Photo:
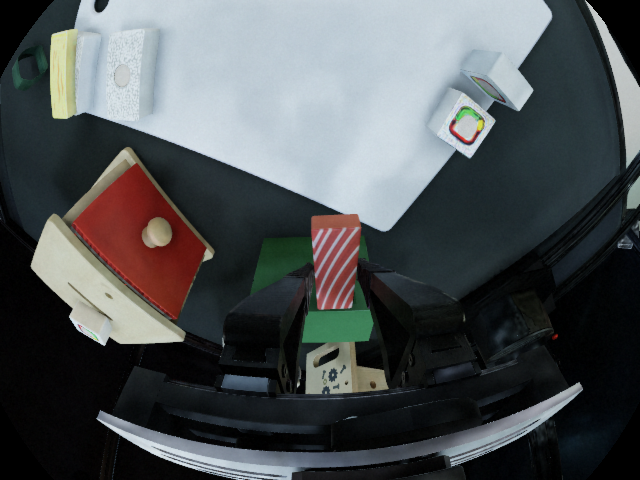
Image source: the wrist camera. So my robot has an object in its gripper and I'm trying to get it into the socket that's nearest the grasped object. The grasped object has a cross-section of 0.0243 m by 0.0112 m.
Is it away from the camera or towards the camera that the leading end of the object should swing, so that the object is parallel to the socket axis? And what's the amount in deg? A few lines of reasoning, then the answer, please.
Leading end at x=334, y=302
50 mm back along its center line: x=335, y=255
If it were straight, that would be at x=334, y=253
The difference has a component of 2.0 px towards the camera
At about 1.26 px/mm, that's 2.0 / 1.26 = 1.6 mm
Its rear end leans asin(1.6 / 50) = 2° that way, so its leading end points away from the camera
Final answer: towards, 2°
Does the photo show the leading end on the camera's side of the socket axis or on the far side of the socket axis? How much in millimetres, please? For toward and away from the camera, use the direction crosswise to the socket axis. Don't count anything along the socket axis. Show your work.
Leading end at x=334, y=302, socket at x=338, y=297
Gap along the axis ≈ 11.0 mm
Pushed straight in, it lands at x=334, y=310
Its miss has a component of 13.9 px towards the camera
Scale that way ≈ 1.08 px/mm
Offset = 13.9 / 1.08 = 12.9 mm
Final answer: camera's side, 12.9 mm
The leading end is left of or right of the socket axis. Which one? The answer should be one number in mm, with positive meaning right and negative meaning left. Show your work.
Leading end at x=334, y=302, socket at x=338, y=297
Gap along the axis ≈ 11.0 mm
Pushed straight in, it lands at x=334, y=310
Its miss has a component of 3.4 px left
Scale that way ≈ 1.31 px/mm
Offset = 3.4 / 1.31 = 2.6 mm
Final answer: -2.6
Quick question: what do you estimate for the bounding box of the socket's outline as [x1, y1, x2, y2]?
[320, 289, 356, 305]
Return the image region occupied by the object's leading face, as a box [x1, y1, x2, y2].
[317, 295, 352, 310]
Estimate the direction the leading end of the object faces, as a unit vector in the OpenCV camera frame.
[0.04, 0.72, 0.69]
